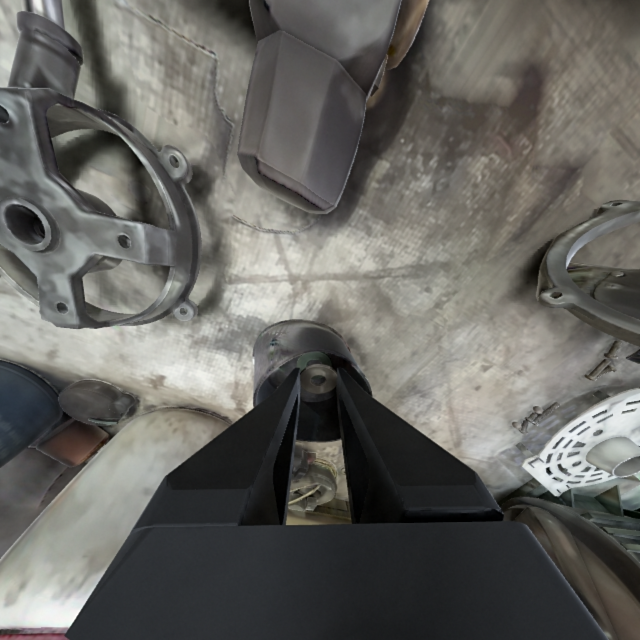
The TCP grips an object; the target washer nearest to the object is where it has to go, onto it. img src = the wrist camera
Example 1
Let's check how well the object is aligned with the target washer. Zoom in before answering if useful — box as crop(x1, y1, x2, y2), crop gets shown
crop(260, 290, 370, 400)
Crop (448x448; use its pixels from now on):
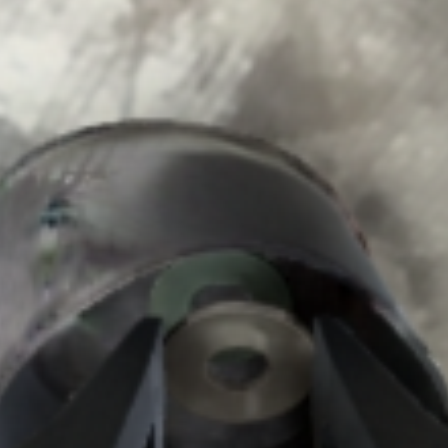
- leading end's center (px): (238, 359)
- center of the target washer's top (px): (222, 309)
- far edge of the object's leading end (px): (239, 412)
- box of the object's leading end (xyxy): [159, 300, 317, 412]
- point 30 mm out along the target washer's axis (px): (224, 442)
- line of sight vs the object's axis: 47.7 degrees
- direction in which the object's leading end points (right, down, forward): [-0.02, -0.51, 0.86]
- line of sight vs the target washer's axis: 38.9 degrees
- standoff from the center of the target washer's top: 23.5 mm
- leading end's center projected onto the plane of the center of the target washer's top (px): (234, 265)

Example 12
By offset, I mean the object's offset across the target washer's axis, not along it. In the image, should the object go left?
Yes

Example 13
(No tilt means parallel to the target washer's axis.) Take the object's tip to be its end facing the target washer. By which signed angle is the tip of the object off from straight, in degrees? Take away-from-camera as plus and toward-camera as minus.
-5.3°

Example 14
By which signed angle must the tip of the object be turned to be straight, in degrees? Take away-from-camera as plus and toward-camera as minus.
+5.3°

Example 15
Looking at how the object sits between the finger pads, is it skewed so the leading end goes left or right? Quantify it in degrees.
Can't tell exactly from this view: probably between 19.0 degrees left and 51.0 degrees right. I'd look again from closer, or from another side.

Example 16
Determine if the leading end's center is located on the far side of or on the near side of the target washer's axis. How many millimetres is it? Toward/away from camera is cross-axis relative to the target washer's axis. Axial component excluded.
near side, 9.6 mm

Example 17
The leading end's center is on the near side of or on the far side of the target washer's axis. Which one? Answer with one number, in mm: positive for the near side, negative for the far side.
9.6
